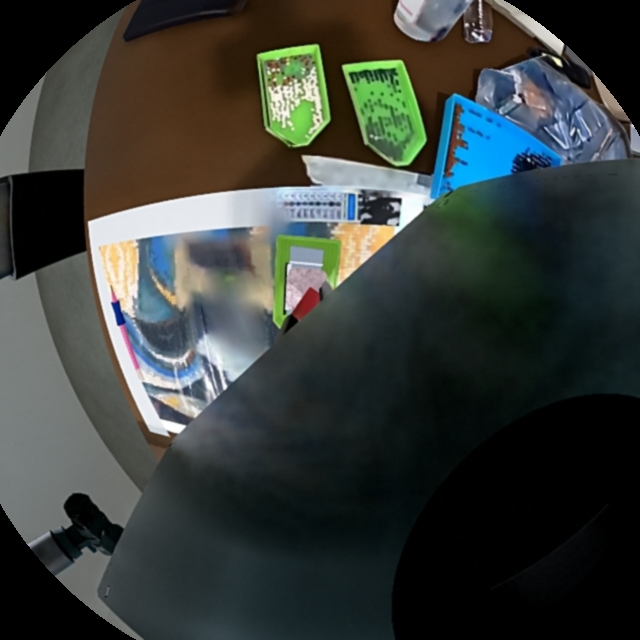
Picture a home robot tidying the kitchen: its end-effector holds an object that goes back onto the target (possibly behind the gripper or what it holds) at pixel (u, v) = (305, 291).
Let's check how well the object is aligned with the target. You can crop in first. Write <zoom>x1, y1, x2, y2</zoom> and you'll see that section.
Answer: <zoom>270, 230, 390, 350</zoom>
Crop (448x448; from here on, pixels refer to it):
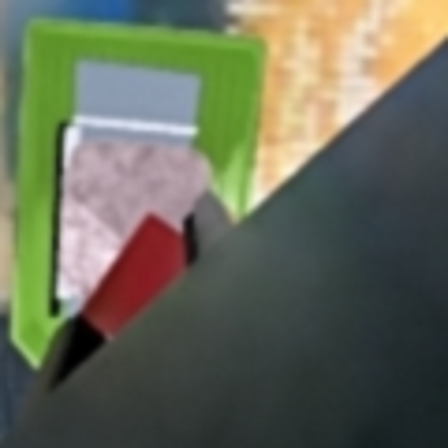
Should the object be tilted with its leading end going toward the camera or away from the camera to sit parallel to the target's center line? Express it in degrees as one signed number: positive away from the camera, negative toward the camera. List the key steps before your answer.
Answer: If it were straight, the object would be seen about 24° from end-on
It's seen about 18° from end-on
Its rear end leans 24 - 18 = 6° toward the camera, so its leading end points away from the camera
Answer: -6
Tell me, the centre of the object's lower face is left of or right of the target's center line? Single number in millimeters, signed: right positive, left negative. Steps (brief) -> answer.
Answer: Leading end at [168, 300], target at [132, 230]
Gap along the axis ≈ 33.9 mm
Pushed straight on, it lands at [179, 235]
Its miss has a component of 47.5 px right
Scale that way ≈ 4.83 px/mm
Offset = 47.5 / 4.83 = 9.8 mm
Answer: +9.8
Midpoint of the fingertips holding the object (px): [177, 310]
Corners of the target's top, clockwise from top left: [69, 148], [208, 162], [192, 309], [61, 295]
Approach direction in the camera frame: [0.05, -0.43, 0.90]
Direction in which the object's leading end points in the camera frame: [-0.02, -0.34, 0.94]
